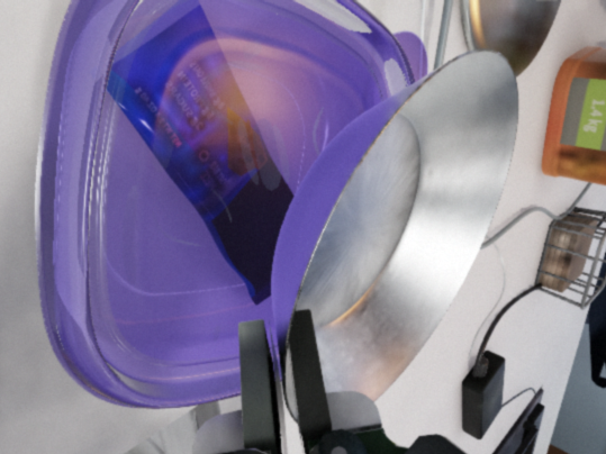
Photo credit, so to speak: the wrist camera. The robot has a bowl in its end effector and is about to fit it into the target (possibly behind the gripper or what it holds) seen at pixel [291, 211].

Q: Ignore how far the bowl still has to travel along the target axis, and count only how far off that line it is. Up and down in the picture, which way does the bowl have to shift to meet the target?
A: Down

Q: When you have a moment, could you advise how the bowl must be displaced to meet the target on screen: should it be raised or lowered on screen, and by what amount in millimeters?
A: Lowered, 2 mm

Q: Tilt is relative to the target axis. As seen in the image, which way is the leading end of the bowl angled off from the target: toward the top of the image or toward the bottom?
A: top

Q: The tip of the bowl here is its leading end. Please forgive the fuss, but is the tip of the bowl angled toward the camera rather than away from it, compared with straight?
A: Yes

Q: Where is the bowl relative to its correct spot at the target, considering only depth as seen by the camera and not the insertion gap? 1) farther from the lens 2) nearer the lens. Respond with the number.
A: 1

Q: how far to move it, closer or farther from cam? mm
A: closer, 4 mm
